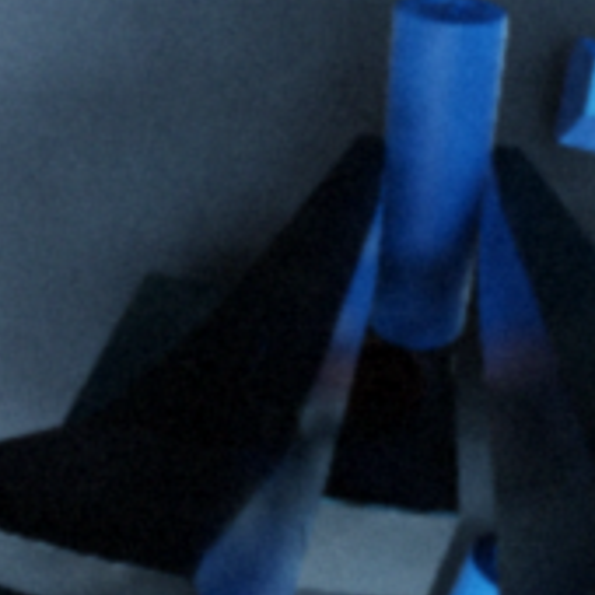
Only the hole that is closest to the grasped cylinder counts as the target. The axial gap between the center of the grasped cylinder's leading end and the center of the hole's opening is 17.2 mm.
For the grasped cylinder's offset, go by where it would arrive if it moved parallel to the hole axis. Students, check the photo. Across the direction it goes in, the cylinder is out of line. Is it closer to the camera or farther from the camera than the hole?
Closer
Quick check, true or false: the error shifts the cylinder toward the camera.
True
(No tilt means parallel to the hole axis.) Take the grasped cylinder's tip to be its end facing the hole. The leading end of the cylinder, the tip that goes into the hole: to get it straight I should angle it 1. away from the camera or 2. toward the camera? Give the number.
2
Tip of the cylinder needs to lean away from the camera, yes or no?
No
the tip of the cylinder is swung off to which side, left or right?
right
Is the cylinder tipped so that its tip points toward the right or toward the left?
Its tip points toward the right.
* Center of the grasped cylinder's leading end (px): (415, 324)
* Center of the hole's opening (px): (372, 378)
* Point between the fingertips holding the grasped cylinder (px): (427, 168)
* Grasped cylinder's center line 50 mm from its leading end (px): (450, 8)
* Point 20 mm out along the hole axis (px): (390, 286)
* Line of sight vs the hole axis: 48°
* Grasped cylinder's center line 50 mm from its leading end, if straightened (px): (476, 8)
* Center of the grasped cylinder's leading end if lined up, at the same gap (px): (387, 300)
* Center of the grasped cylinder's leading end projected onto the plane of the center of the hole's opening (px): (396, 402)
